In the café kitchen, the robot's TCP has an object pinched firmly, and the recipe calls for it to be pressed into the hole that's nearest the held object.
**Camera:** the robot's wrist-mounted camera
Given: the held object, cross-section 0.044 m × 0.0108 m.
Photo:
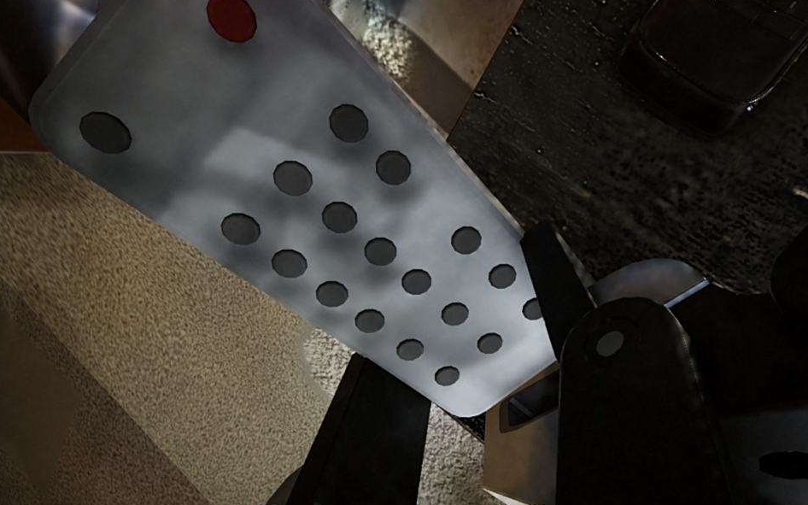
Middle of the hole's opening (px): (564, 384)
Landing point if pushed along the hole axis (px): (577, 407)
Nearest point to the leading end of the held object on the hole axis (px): (518, 344)
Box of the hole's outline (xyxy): [508, 340, 630, 425]
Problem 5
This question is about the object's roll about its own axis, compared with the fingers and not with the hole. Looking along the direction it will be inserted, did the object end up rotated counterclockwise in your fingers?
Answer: Yes
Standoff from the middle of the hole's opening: 21.4 mm
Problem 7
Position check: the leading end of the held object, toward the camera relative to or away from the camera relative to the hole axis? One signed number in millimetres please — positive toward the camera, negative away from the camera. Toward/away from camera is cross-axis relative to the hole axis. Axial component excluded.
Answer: 9.7
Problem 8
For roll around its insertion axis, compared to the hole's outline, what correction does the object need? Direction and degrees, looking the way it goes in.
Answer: Clockwise 11°
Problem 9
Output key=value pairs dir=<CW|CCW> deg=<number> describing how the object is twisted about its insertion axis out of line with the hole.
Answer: dir=CCW deg=11
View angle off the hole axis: 49°
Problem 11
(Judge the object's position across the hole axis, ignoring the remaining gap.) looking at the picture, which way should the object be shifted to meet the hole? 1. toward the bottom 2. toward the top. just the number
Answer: 2
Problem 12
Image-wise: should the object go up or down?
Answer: Up
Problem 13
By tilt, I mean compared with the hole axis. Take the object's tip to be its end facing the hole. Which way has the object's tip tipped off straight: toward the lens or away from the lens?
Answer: Away from the lens, by 8°.
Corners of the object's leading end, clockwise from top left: (470, 392), (580, 310), (596, 334), (475, 421)
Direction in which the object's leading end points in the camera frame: [0.62, 0.63, 0.47]
